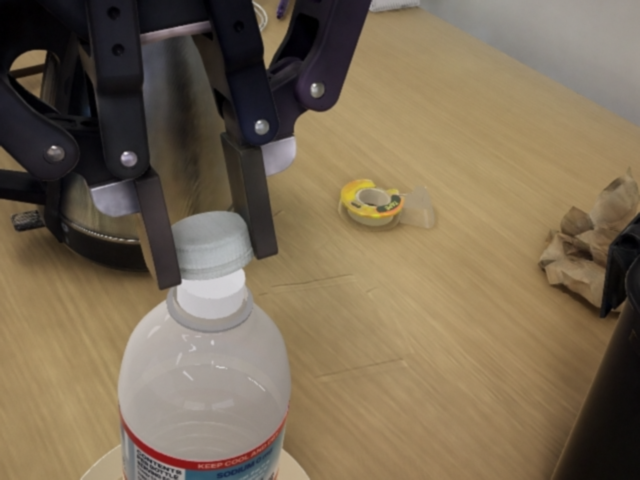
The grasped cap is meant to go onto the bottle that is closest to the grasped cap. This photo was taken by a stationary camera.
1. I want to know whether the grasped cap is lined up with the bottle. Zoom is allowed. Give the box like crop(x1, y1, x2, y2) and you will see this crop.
crop(120, 230, 270, 380)
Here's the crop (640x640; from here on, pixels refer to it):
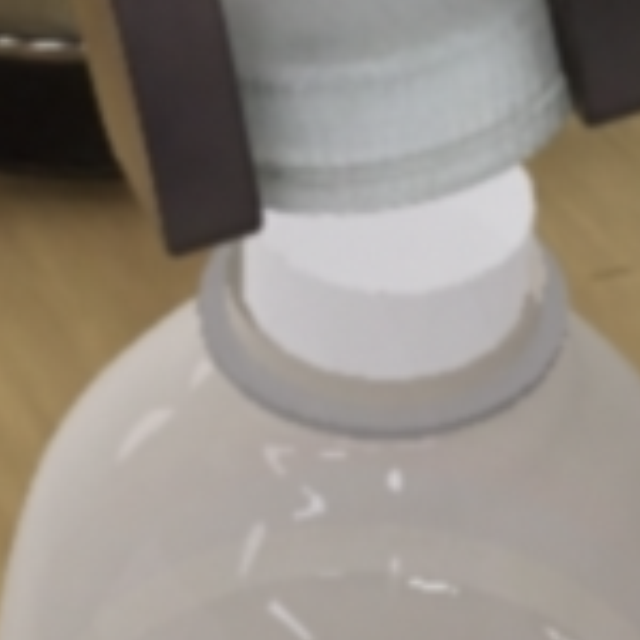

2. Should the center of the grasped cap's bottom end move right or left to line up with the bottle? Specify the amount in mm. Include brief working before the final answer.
Bottom at [392, 125], bottle at [390, 195]
Gap along the axis ≈ 7.0 mm
Pushed straight on, it lands at [389, 194]
Its miss has a component of 1.4 px left
Scale that way ≈ 13.08 px/mm
Offset = 1.4 / 13.08 = 0.1 mm
=> Right, 0.1 mm

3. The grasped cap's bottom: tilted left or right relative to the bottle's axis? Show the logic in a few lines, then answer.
Bottom at [392, 125]
10 mm back along its center line: [366, 7]
If it were straight, that would be at [398, 21]
The difference has a component of 32.1 px left
At about 13.61 px/mm, that's 32.1 / 13.61 = 2.4 mm
Its top leans asin(2.4 / 10) = 14° that way, so its bottom points right
=> Right

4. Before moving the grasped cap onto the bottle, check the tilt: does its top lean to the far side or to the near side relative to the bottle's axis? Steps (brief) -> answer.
If it were straight, the grasped cap would be seen about 50° from end-on
It's seen about 64° from end-on
Its top leans 64 - 50 = 14° to the far side, so its bottom points to the near side
=> Far side
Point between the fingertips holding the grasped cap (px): [390, 117]
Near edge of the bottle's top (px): [385, 293]
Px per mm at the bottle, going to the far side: 8.5
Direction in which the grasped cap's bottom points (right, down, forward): [0.13, 0.89, 0.43]
